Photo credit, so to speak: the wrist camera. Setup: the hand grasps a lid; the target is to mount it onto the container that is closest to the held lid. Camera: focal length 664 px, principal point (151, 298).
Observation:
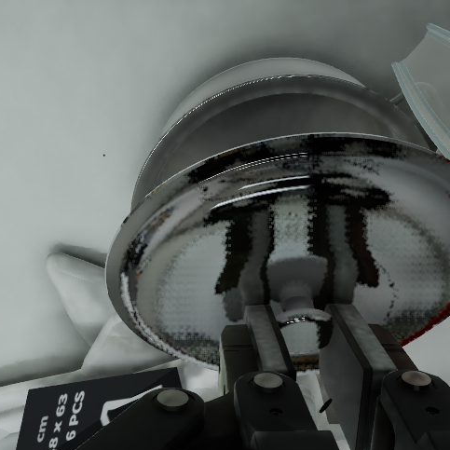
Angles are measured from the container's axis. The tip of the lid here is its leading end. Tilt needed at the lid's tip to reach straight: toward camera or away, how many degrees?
Away, 17°
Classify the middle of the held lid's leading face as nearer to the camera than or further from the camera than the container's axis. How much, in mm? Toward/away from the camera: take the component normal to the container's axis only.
15 mm nearer
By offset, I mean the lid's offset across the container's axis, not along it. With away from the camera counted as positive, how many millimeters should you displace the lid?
15 mm
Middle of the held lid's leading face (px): (292, 277)
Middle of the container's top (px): (281, 225)
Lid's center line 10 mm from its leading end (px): (297, 309)
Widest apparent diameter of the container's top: 314 px
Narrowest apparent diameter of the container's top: 261 px
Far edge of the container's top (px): (305, 337)
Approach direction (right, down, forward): [0.04, -0.61, 0.79]
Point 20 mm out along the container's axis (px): (288, 259)
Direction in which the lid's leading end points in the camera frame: [0.01, -0.82, 0.58]
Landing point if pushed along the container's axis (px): (273, 186)
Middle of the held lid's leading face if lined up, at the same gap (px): (301, 321)
